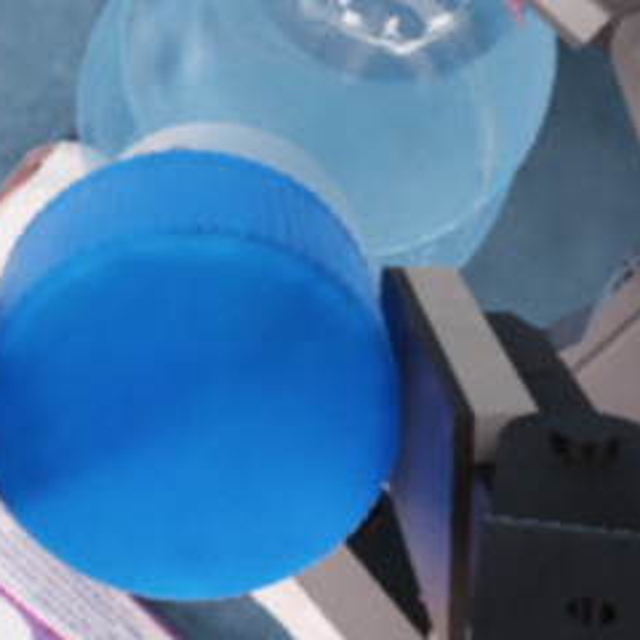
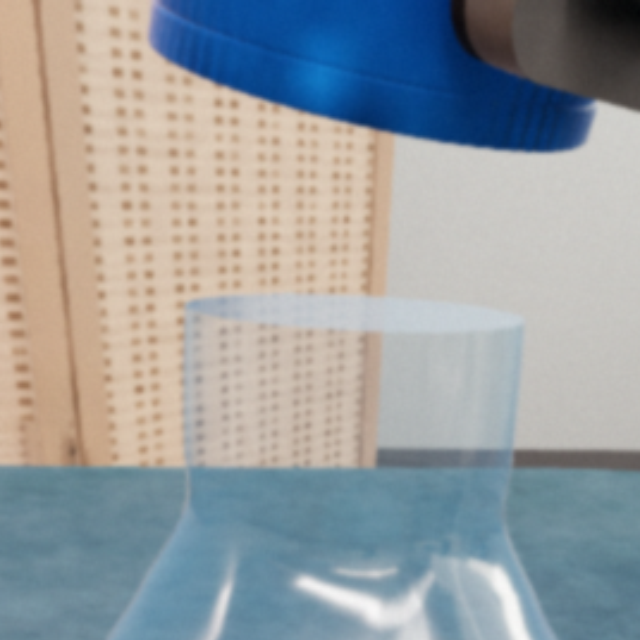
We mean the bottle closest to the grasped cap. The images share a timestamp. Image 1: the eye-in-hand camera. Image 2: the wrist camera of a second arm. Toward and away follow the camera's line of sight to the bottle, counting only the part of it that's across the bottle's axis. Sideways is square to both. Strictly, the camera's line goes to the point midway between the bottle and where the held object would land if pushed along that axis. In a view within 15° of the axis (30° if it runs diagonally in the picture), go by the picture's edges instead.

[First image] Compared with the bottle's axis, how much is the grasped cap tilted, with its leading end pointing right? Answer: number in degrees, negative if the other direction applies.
-12.9

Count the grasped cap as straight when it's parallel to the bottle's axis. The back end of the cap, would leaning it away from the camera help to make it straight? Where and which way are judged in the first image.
Yes

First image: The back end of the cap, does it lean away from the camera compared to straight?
No

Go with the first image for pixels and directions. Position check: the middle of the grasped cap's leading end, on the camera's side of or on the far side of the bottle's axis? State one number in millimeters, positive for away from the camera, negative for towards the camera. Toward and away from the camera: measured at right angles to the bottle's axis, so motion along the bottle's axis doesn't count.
-0.6
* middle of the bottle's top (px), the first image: [221, 257]
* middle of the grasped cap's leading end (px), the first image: [184, 327]
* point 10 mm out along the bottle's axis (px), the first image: [202, 295]
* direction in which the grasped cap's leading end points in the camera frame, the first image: [0.02, -0.33, 0.94]
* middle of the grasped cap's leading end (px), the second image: [371, 87]
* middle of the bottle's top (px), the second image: [354, 309]
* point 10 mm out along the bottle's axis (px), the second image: [360, 196]
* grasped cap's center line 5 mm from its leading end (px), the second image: [383, 24]
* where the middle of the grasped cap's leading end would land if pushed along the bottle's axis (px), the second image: [359, 308]
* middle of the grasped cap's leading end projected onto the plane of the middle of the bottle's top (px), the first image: [222, 253]

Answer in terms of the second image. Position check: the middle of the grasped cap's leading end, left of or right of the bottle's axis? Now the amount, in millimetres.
right, 0.5 mm

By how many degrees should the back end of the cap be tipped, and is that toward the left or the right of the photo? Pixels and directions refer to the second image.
9.2°, toward the left.
